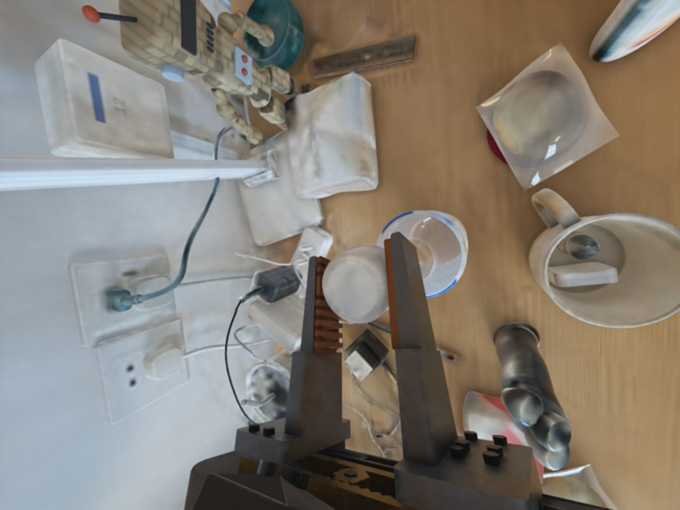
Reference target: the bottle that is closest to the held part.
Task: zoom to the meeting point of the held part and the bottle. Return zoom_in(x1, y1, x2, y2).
zoom_in(310, 190, 460, 340)
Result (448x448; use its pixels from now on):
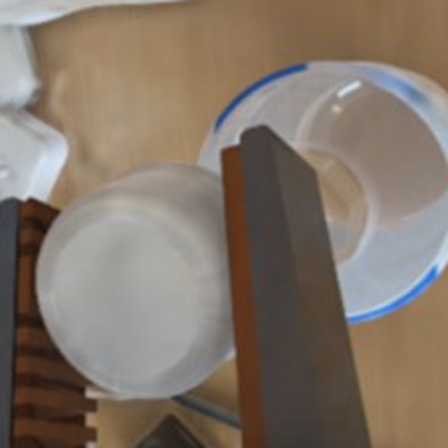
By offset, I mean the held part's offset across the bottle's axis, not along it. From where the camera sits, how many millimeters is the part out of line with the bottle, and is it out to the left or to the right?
9 mm, to the left
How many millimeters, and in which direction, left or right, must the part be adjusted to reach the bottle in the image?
9 mm, right
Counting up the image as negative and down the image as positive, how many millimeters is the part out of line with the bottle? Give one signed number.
+1 mm
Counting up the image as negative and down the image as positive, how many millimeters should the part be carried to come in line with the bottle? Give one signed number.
-1 mm
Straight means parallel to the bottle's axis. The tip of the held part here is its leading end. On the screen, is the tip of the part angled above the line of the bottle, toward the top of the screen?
Yes
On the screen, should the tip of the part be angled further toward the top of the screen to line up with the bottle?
No
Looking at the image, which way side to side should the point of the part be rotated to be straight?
Left
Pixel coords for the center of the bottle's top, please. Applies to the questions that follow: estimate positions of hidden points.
[288, 223]
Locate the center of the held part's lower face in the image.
[176, 263]
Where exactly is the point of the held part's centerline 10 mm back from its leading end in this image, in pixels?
[146, 283]
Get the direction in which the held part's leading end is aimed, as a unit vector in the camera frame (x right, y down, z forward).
[0.49, -0.18, 0.85]
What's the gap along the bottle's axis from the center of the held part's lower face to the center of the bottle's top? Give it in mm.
Can't tell exactly when looking along the axis: about 29 to 45 mm. A side view would settle it.
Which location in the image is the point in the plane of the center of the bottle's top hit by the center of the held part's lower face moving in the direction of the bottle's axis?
[240, 223]
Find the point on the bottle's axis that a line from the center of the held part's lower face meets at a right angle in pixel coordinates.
[237, 265]
